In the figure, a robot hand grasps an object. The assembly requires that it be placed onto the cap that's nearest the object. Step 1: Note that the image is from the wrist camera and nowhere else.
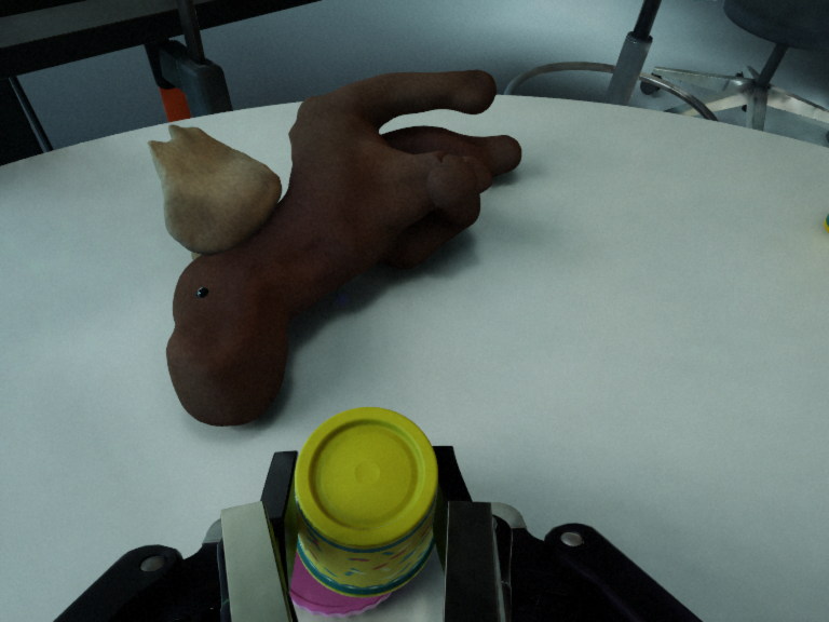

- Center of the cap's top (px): [341, 531]
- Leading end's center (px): [366, 519]
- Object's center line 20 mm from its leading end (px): [367, 501]
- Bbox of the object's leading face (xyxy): [293, 450, 438, 598]
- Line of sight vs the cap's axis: 20°
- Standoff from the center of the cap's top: 16.7 mm
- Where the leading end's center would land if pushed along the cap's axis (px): [366, 537]
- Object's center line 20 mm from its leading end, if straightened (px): [367, 493]

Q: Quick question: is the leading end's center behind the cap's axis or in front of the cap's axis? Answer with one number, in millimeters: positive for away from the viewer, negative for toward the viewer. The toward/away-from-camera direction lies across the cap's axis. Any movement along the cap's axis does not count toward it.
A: -2.5

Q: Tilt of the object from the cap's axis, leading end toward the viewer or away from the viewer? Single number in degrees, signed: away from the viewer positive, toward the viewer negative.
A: 7

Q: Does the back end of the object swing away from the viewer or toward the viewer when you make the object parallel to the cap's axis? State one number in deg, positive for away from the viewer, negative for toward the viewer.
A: 7
